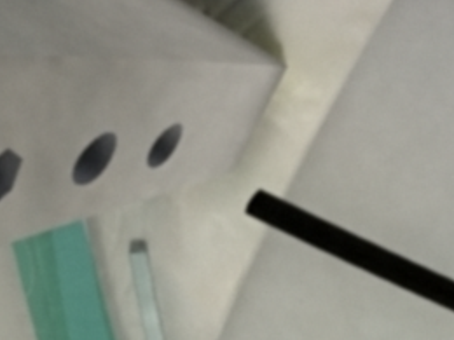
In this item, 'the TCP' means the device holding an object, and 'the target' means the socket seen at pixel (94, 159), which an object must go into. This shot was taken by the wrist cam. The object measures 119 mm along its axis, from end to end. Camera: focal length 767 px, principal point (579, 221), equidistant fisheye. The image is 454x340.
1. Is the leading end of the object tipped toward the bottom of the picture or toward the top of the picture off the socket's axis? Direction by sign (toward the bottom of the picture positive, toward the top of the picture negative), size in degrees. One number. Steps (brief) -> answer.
Leading end at (253, 201)
20 mm back along its center line: (390, 266)
If it were straight, that would be at (382, 281)
The difference has a component of 16.0 px toward the top of the picture
At about 7.77 px/mm, that's 16.0 / 7.77 = 2.1 mm
Its rear end leans asin(2.1 / 20) = 6° that way, so its leading end points toward the bottom of the picture
Answer: 6
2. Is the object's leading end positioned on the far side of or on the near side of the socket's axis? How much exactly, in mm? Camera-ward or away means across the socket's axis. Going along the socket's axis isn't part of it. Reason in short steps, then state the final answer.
Leading end at (253, 201), socket at (94, 159)
Gap along the axis ≈ 21.9 mm
Pushed straight in, it lands at (127, 119)
Its miss has a component of 6.8 px to the far side
Scale that way ≈ 3.14 px/mm
Offset = 6.8 / 3.14 = 2.2 mm
Answer: far side, 2.2 mm
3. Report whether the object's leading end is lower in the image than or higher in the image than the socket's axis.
higher
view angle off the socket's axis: 64°
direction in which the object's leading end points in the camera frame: [-0.89, -0.42, -0.15]
